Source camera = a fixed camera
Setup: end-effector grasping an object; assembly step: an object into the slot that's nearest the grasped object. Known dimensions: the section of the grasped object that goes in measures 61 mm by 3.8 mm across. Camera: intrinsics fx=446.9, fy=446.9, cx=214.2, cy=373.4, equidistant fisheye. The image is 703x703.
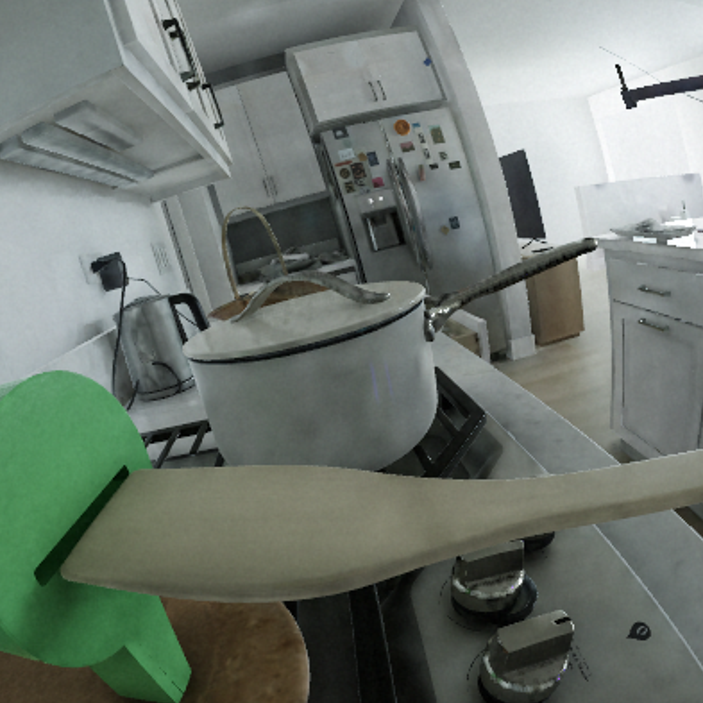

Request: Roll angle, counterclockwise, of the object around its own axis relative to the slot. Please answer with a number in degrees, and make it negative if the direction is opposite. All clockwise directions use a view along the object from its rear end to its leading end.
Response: -1
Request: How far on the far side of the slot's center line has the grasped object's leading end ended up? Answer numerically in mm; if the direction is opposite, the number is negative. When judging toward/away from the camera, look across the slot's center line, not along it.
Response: 0
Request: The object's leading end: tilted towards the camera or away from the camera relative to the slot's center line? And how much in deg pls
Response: towards, 8°
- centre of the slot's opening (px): [88, 518]
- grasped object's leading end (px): [98, 516]
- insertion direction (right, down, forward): [-0.92, 0.19, 0.34]
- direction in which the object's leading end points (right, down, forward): [-0.97, 0.06, 0.26]
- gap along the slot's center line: 4 mm
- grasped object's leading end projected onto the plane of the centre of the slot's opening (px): [88, 517]
